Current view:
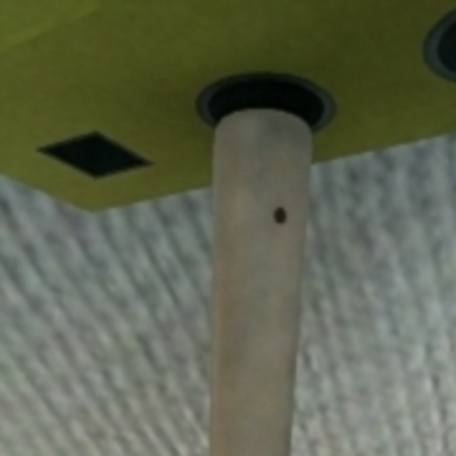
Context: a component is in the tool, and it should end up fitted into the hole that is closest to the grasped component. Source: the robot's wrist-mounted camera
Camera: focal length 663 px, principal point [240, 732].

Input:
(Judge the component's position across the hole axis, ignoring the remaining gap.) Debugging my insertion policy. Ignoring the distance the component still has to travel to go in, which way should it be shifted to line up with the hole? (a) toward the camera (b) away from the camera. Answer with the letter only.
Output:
b
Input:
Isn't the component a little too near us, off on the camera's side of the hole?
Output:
Yes
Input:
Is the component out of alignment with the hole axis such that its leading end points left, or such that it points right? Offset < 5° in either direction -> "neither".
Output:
neither
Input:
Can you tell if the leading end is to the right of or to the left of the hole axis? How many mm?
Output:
0 mm
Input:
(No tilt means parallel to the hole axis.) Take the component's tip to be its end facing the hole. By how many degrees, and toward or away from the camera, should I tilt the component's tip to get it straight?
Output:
6 degrees, away from the camera.
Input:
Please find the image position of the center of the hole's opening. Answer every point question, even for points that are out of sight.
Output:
[266, 109]
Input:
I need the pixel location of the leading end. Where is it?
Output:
[264, 120]
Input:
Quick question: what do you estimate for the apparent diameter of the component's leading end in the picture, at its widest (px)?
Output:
95
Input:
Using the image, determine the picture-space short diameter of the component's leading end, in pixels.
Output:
32
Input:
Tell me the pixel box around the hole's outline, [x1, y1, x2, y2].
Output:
[207, 79, 324, 136]
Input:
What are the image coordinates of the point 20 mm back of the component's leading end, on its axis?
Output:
[257, 274]
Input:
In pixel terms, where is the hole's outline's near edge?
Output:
[267, 78]
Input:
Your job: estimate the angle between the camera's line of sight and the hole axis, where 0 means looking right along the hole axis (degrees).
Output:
69
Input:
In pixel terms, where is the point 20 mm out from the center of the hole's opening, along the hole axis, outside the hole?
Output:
[260, 258]
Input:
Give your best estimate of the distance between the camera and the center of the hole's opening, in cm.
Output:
14.6 cm
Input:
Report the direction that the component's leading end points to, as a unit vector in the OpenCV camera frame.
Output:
[0.04, -0.88, -0.48]
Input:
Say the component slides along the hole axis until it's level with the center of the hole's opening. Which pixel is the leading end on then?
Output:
[265, 96]
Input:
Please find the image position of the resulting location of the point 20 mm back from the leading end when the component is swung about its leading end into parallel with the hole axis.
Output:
[258, 272]
